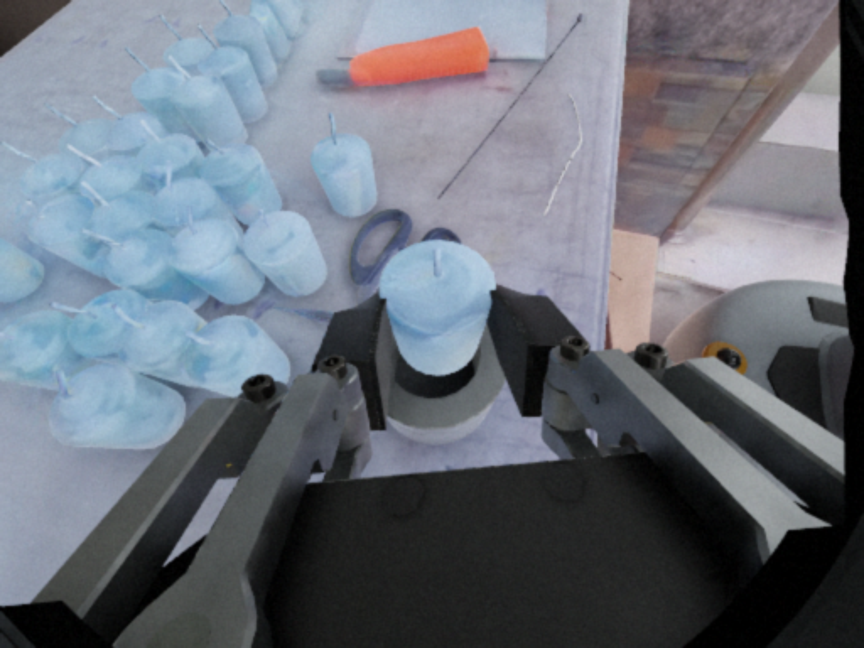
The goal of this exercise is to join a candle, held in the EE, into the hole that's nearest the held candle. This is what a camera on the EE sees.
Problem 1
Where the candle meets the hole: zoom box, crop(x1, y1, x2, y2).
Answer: crop(320, 220, 580, 480)
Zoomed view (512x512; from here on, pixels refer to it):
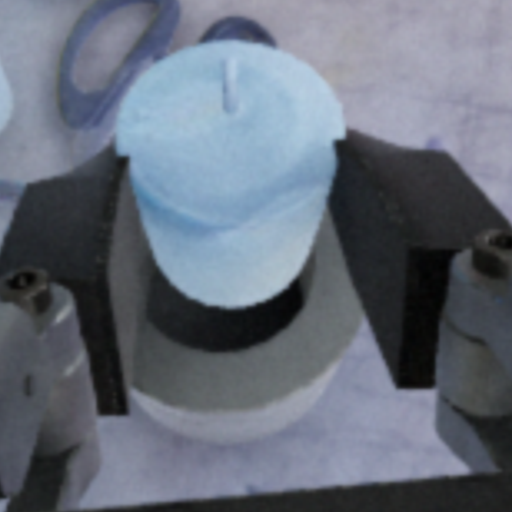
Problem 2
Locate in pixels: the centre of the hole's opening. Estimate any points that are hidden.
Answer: (220, 258)
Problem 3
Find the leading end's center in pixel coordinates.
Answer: (230, 237)
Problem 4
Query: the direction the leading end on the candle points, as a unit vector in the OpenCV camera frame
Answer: [0.02, 0.50, 0.87]
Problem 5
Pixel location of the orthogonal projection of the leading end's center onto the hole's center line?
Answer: (220, 252)
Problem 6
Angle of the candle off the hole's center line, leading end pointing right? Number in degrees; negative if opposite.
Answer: -1
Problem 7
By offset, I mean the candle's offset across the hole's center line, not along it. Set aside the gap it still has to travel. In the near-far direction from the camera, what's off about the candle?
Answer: It's too far from the camera.
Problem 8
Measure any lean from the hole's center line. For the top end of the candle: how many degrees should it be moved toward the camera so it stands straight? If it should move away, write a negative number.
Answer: +5°
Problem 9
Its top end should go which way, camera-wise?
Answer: Toward the camera.
